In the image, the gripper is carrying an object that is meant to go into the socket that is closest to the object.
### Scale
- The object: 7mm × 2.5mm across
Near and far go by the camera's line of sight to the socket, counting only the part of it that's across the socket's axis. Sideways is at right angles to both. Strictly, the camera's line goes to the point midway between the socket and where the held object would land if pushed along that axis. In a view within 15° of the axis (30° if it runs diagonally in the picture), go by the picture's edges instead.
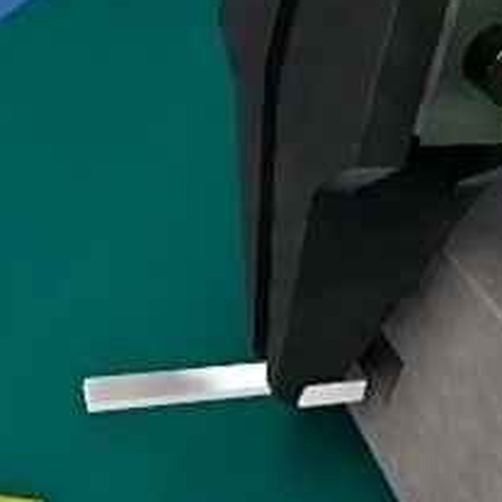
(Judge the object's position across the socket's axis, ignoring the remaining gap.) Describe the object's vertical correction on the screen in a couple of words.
Move it up
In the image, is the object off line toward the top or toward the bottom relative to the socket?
Toward the bottom
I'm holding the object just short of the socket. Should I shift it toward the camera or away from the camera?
I should shift it toward the camera.
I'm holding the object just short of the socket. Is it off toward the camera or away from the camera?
It's off away from the camera.
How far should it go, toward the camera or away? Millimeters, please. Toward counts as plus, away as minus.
+1.4 mm
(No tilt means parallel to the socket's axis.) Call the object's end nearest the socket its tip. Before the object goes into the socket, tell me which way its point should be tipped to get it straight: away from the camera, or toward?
Away
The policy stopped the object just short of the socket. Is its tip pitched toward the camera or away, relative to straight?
Its tip is pitched toward the camera.
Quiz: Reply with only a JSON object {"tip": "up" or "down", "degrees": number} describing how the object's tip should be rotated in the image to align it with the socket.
{"tip": "down", "degrees": 2}
